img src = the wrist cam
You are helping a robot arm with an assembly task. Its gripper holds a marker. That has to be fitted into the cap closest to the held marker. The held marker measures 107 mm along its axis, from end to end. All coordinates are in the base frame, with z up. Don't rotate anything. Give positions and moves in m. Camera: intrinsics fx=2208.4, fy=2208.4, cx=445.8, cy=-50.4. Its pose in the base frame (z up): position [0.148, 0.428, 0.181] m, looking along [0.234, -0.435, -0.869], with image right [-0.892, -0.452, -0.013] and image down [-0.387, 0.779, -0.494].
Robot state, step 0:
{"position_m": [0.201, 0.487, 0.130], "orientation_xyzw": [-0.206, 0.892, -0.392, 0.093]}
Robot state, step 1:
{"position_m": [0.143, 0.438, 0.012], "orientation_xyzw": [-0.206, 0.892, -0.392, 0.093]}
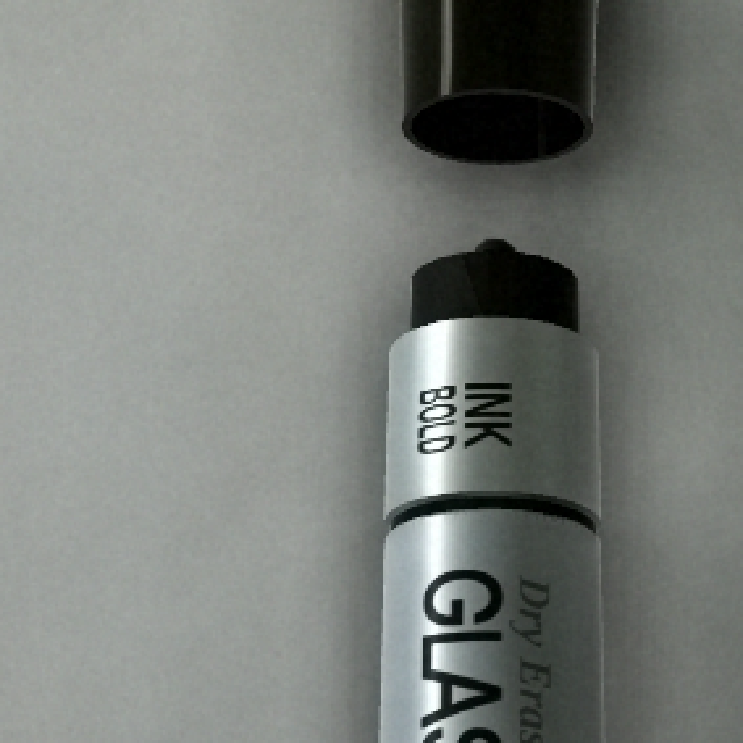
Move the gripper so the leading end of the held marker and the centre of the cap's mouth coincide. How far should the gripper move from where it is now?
[0.005, -0.011, -0.004]
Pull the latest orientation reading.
[-0.206, 0.892, -0.392, 0.093]
